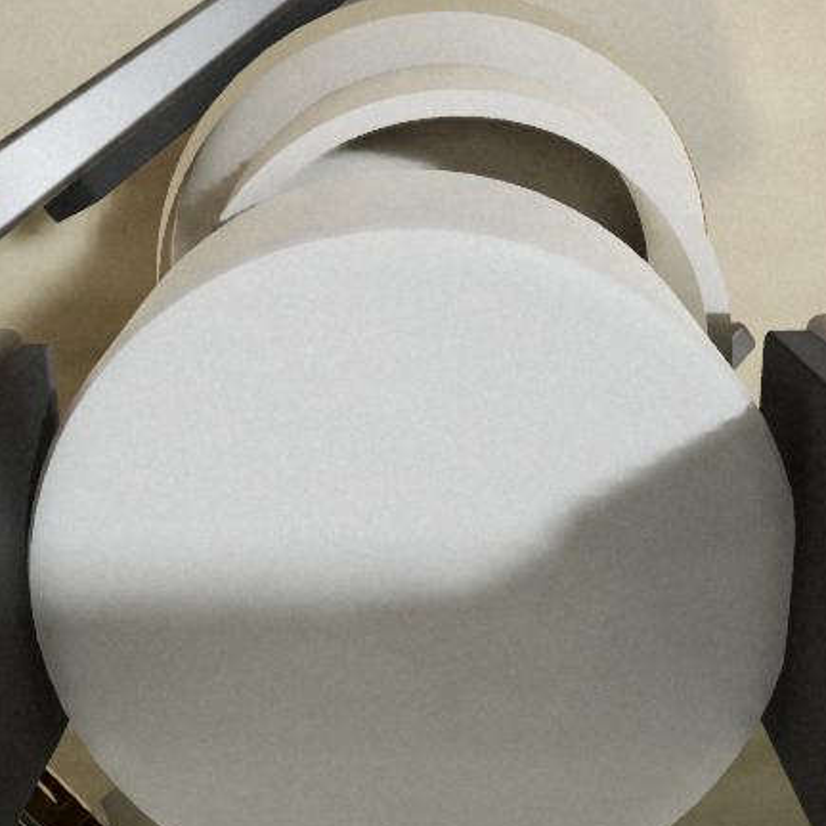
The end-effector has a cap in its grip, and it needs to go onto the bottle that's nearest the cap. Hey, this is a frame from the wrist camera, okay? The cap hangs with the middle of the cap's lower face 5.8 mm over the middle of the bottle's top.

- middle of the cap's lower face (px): (409, 490)
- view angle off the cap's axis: 24°
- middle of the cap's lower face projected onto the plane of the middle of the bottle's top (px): (408, 461)
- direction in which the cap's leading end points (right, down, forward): [0.03, -0.34, 0.94]
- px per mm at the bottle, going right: 12.0
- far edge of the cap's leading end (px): (433, 760)
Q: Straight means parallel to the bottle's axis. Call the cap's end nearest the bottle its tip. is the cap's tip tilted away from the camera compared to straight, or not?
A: yes
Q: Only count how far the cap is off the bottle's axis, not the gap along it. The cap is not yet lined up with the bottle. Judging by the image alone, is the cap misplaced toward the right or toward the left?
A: Toward the left
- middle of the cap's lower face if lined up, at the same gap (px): (457, 398)
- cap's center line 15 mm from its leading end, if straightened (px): (412, 581)
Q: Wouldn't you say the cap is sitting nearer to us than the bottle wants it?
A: No
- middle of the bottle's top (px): (453, 373)
